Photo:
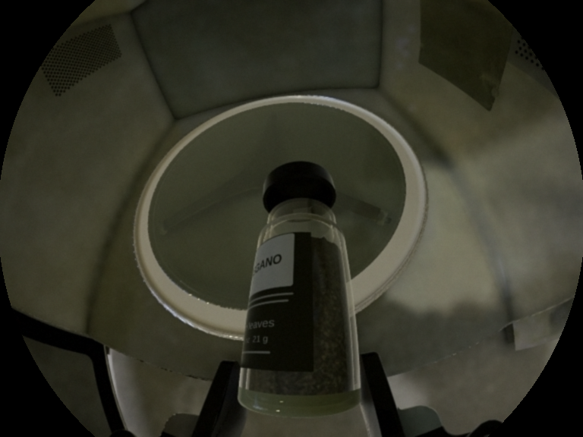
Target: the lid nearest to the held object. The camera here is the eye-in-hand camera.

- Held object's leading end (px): (301, 223)
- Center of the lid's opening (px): (299, 201)
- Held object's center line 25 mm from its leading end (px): (301, 262)
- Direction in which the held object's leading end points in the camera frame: [0.03, -0.72, 0.69]
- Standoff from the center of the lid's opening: 0.016 m
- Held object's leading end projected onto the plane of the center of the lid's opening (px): (299, 201)
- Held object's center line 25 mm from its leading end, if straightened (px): (305, 265)
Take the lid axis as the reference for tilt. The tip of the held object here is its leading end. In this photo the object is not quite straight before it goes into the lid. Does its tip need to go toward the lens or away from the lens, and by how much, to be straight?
Toward the lens, 9°
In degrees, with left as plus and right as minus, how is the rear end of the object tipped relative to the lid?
+4°
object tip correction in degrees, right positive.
-4
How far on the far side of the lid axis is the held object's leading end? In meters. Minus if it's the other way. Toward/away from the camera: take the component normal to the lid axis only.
0.000
